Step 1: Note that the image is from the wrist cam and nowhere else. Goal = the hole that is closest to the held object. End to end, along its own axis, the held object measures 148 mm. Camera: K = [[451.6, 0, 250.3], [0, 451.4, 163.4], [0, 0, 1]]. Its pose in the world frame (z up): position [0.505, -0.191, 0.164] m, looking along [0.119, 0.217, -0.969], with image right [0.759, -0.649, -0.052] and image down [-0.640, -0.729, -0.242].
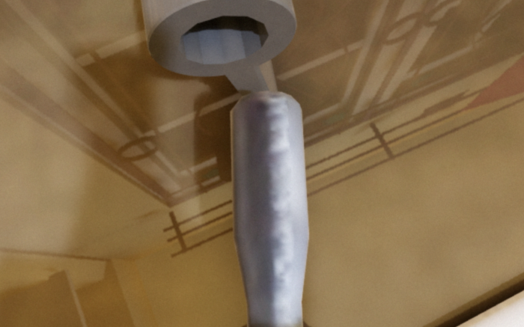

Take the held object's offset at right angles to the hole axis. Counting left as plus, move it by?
7.0 mm
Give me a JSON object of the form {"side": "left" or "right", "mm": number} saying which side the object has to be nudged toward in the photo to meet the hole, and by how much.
{"side": "left", "mm": 7.0}
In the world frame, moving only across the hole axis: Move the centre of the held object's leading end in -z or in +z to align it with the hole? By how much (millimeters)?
5.6 mm +z
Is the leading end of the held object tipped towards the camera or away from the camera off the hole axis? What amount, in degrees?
2° towards
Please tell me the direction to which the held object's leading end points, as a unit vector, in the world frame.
[0.62, 0.78, 0.03]
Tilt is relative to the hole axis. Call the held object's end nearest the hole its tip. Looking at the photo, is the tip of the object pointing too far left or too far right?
It's pointing too far right.
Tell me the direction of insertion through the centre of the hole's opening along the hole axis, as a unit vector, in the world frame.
[0.50, 0.86, 0.00]
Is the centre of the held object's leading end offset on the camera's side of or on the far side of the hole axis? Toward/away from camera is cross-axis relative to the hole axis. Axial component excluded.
Far side
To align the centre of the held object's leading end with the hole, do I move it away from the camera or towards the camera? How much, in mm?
5.8 mm towards
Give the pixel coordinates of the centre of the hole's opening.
(223, 42)
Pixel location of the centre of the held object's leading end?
(265, 100)
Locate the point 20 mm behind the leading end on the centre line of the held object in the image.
(269, 183)
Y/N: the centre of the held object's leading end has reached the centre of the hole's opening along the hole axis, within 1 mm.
No
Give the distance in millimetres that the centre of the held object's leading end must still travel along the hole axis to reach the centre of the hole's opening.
14.0 mm
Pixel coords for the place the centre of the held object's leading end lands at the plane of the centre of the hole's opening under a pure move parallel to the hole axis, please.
(254, 48)
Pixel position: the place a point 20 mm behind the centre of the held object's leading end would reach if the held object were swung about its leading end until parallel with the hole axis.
(281, 181)
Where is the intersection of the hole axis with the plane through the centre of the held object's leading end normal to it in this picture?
(233, 97)
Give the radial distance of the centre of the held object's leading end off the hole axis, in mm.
9.1
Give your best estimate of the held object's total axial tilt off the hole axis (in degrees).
8
